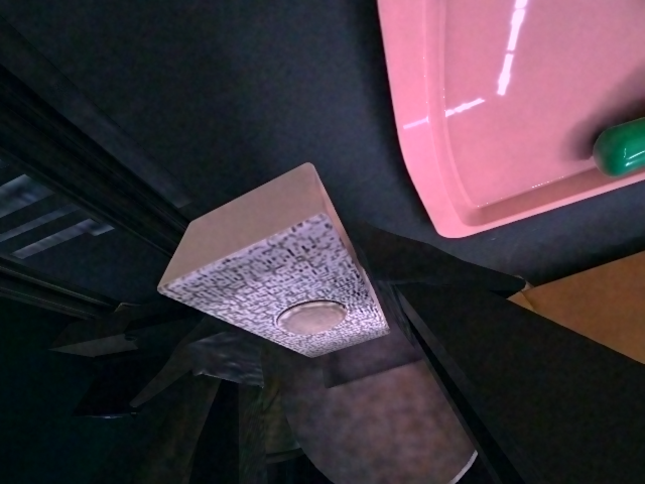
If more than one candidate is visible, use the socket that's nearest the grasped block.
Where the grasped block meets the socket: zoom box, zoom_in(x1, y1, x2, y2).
zoom_in(210, 154, 540, 484)
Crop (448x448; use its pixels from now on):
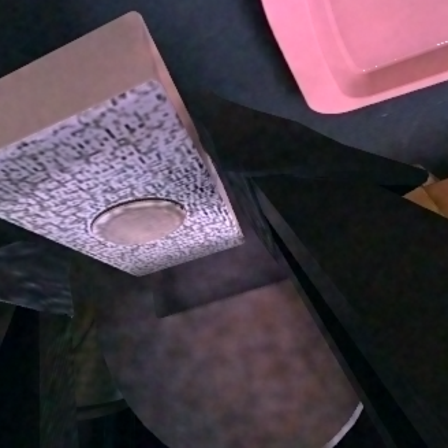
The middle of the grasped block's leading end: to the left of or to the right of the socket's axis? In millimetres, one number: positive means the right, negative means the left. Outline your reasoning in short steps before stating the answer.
Leading end at (181, 228), socket at (206, 253)
Gap along the axis ≈ 1.4 mm
Pushed straight in, it lands at (183, 229)
Its miss has a component of 20.9 px to the left
Scale that way ≈ 2.97 px/mm
Offset = 20.9 / 2.97 = 7.0 mm
Answer: -7.0
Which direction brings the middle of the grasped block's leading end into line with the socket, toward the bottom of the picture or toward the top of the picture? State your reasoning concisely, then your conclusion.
Leading end at (181, 228), socket at (206, 253)
Gap along the axis ≈ 1.4 mm
Pushed straight in, it lands at (183, 229)
Its miss has a component of 26.9 px toward the top of the picture
Scale that way ≈ 3.26 px/mm
Offset = 26.9 / 3.26 = 8.3 mm
Answer: down
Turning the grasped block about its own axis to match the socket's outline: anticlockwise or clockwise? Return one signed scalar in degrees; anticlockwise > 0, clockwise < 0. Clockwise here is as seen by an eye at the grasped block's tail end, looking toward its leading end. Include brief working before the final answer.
Across its leading end, its midline runs from (134, 244) to (233, 210)
Matched to the socket, that would run from (134, 245) to (232, 209)
So it's rolled about 1° clockwise
Answer: 1
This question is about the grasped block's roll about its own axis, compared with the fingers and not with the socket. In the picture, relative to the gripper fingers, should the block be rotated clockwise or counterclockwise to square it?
It should be rotated counterclockwise.
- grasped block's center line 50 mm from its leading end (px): (106, 151)
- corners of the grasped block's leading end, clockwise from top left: (130, 216), (222, 183), (246, 243), (137, 278)
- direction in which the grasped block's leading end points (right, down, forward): [0.39, 0.61, 0.69]
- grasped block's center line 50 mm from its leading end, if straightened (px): (103, 150)
